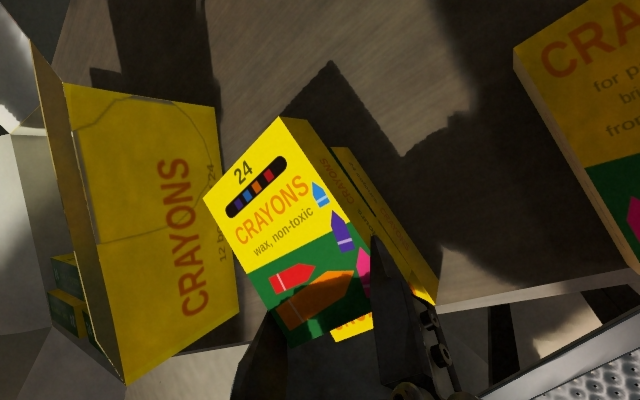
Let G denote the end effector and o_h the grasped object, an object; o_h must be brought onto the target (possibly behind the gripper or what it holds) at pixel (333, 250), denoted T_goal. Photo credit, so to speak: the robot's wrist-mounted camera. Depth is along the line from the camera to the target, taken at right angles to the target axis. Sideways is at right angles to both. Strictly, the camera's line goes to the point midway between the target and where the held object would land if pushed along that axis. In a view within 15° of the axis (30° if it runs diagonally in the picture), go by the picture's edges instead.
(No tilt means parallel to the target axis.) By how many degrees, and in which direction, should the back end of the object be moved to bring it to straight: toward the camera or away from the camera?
5°, away from the camera
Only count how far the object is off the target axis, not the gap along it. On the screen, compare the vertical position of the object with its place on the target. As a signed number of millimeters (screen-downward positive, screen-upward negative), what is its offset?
-18.9 mm
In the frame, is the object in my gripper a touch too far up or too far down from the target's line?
up
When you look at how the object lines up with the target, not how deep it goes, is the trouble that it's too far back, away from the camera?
Yes
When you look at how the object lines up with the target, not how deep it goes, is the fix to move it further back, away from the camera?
No
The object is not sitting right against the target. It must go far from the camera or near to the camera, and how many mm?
Near to the camera, by 2.4 mm.
